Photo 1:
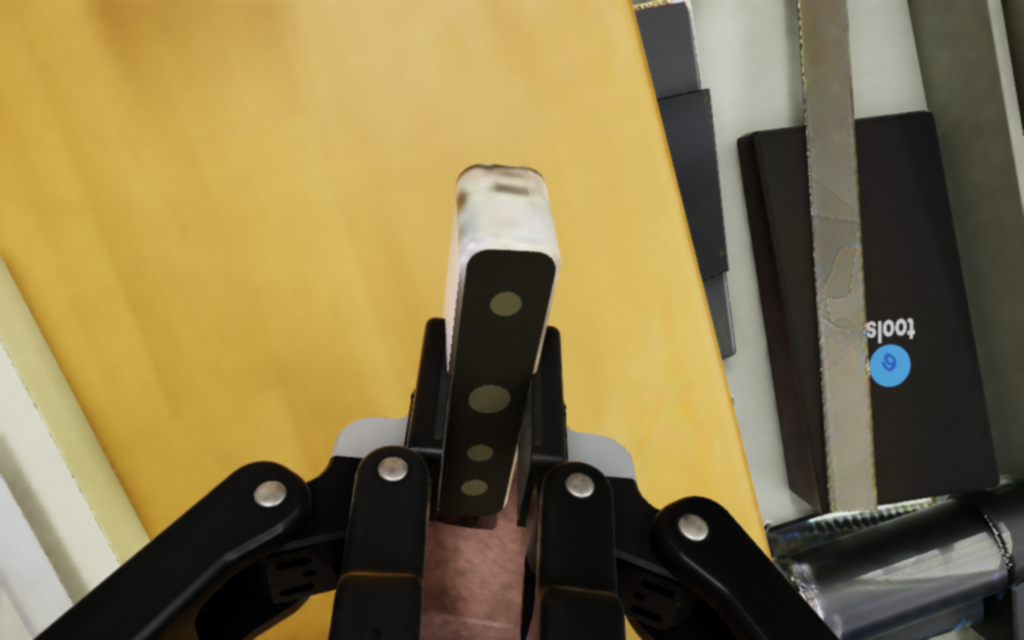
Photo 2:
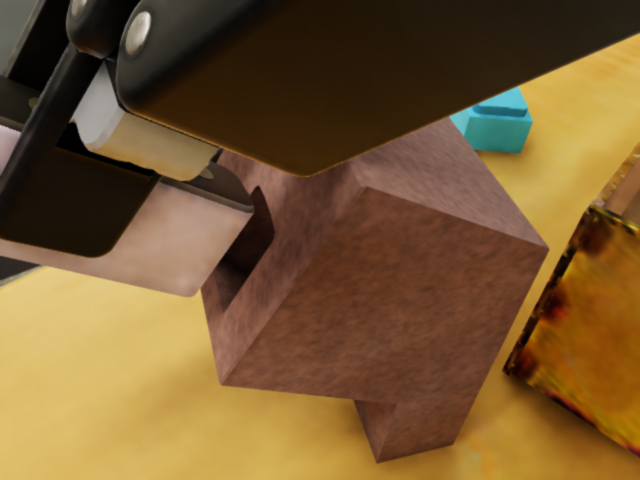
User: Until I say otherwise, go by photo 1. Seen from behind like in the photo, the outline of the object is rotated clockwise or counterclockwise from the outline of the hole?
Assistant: counterclockwise
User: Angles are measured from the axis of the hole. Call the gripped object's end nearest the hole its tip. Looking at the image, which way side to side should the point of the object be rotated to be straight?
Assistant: Left
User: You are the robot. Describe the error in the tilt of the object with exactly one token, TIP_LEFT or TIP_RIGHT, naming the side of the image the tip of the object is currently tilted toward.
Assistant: TIP_RIGHT
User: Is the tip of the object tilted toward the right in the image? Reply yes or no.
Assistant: yes
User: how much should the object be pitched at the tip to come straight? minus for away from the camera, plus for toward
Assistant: +9°
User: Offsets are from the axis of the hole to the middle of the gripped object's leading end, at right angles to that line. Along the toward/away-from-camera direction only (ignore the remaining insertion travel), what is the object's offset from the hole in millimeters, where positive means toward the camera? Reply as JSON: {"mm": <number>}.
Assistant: {"mm": 2.5}
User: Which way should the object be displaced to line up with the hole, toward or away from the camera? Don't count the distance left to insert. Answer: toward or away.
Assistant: away
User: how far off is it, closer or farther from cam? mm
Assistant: closer, 2.5 mm
